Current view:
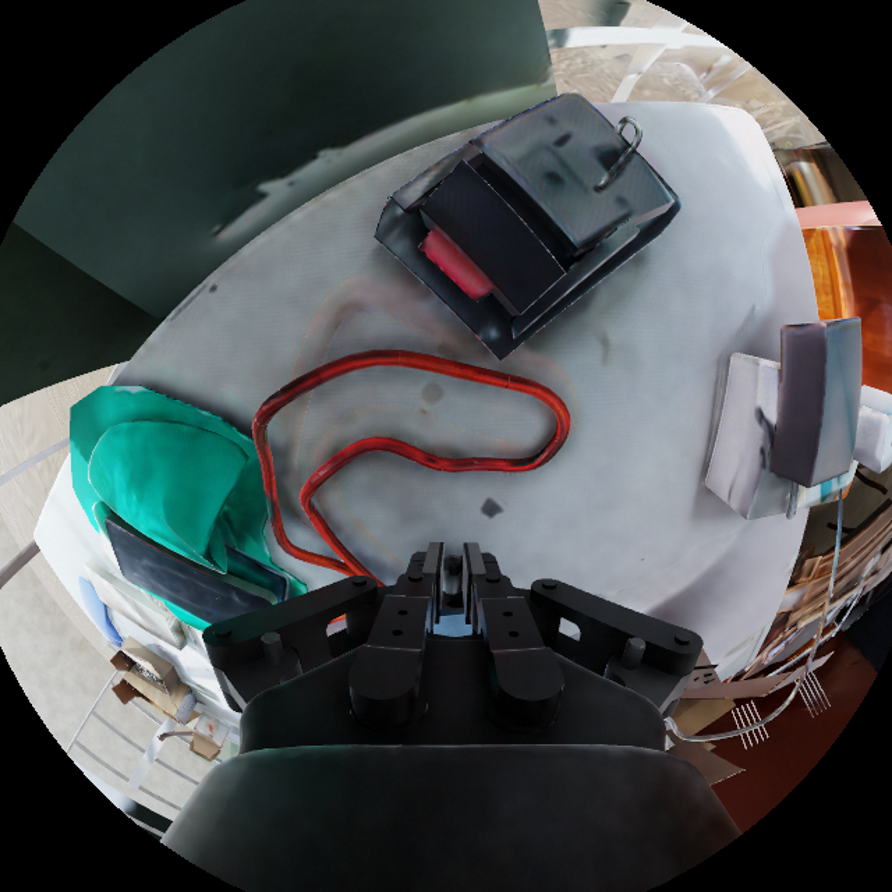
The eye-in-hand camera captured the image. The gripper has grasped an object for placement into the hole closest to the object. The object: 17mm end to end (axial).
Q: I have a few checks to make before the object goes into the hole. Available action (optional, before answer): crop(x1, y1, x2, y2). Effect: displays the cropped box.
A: crop(380, 530, 520, 670)
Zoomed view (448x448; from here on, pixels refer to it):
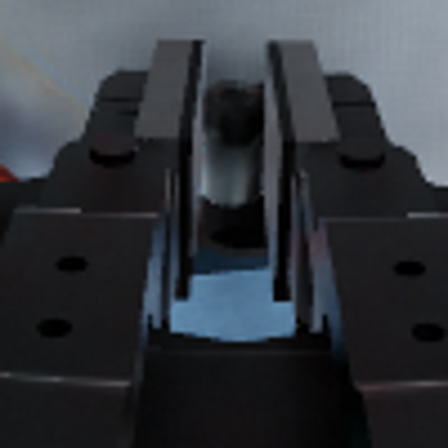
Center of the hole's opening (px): [244, 215]
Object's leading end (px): [231, 191]
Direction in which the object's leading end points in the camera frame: [-0.02, 0.97, 0.23]
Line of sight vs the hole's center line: 42.7°
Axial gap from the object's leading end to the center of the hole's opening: 2.6 mm
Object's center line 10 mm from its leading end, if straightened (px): [233, 145]
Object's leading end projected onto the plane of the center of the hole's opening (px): [230, 203]

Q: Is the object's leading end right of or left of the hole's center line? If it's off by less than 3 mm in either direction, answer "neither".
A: neither

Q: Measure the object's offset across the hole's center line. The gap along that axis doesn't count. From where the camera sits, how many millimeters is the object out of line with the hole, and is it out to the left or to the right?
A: 2.1 mm, to the left

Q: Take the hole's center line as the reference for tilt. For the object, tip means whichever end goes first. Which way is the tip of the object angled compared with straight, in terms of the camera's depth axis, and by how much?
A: Toward the camera, 8.5°

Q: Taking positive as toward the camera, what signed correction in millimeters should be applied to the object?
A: +2.4 mm

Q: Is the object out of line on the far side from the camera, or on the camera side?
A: On the far side from the camera, 2.4 mm.
